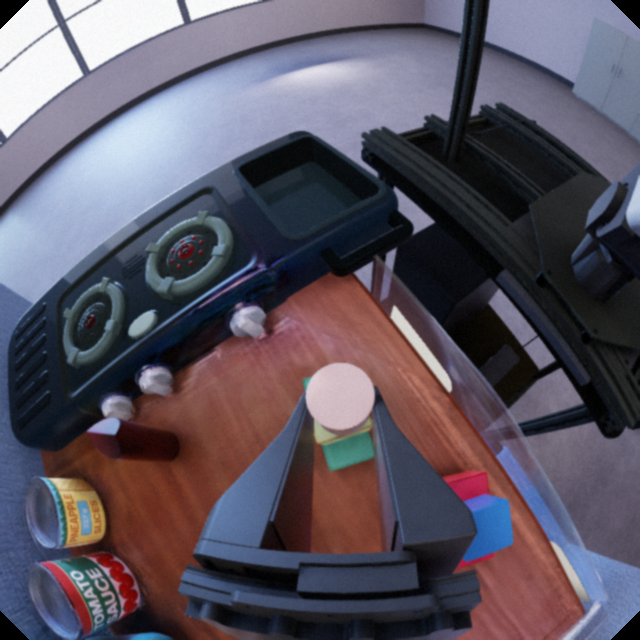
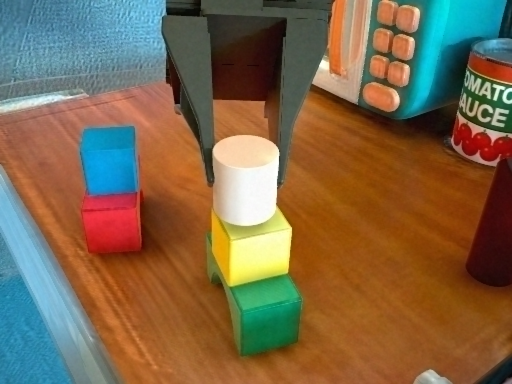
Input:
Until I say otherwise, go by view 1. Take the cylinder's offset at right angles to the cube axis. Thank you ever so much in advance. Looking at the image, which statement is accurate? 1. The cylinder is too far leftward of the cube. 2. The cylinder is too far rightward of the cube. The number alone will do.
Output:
2
